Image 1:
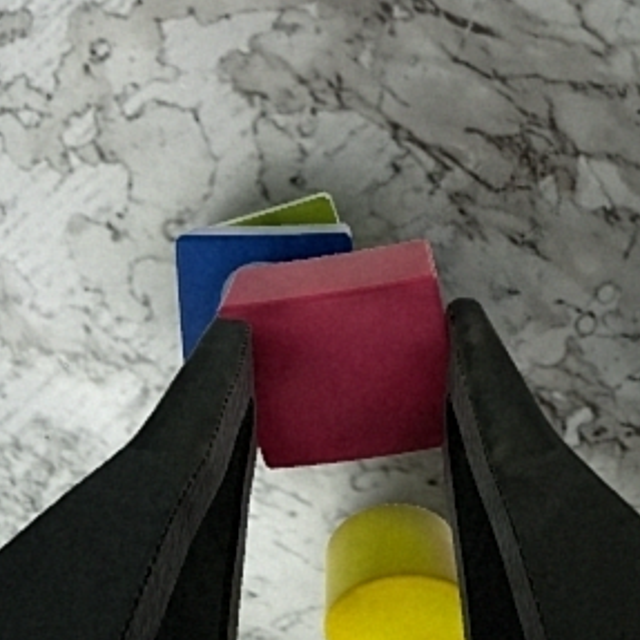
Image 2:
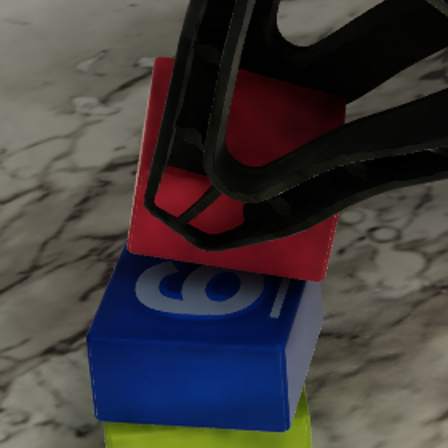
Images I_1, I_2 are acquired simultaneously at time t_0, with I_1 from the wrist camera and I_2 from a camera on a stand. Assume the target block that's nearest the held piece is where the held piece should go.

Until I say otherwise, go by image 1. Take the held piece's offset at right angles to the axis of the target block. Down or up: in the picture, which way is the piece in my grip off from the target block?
down
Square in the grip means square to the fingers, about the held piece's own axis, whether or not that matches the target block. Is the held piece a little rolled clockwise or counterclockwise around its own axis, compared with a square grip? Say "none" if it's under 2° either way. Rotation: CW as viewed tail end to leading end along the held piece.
Counterclockwise
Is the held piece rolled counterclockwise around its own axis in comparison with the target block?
Yes
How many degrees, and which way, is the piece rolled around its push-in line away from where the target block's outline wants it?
8° counterclockwise.
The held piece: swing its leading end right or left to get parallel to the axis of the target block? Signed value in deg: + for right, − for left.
-2
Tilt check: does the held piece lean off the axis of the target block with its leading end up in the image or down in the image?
Up
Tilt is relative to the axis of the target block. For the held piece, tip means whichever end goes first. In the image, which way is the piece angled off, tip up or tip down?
Tip up
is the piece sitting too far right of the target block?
yes
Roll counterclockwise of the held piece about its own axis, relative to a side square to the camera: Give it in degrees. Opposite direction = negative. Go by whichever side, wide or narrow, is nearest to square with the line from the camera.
14
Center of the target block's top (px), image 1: [266, 320]
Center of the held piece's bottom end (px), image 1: [348, 335]
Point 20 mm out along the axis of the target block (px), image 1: [252, 353]
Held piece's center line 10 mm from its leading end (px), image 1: [347, 366]
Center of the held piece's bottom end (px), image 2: [230, 208]
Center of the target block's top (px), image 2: [203, 285]
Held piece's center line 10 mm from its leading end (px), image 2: [241, 155]
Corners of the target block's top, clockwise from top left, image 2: [128, 226], [320, 236], [284, 348], [82, 337]
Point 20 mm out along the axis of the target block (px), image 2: [194, 168]
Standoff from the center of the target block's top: 5.1 mm
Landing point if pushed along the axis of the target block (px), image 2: [233, 237]
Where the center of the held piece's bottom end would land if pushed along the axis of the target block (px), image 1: [348, 327]
